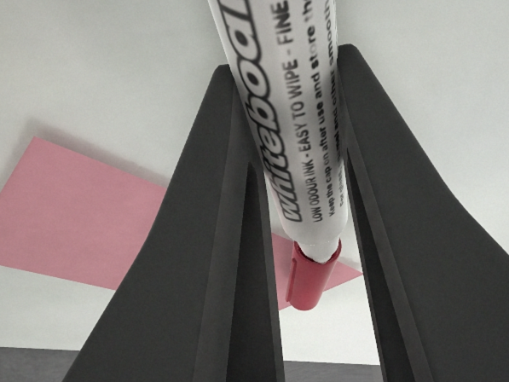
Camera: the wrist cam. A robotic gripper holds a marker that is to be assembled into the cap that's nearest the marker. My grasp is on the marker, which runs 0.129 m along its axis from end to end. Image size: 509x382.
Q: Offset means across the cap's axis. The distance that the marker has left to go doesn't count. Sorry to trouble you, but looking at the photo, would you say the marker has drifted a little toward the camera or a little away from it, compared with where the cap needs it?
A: toward

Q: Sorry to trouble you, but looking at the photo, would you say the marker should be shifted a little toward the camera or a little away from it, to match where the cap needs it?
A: away

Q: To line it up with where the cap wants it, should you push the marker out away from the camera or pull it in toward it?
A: Push out

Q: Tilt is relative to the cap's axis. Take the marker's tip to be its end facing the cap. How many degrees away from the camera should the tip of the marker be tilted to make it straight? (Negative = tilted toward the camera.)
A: -4.0°

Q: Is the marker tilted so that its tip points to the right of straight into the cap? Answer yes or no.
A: yes

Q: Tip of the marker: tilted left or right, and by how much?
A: Right by 13.0°

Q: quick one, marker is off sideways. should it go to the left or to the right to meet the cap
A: to the left
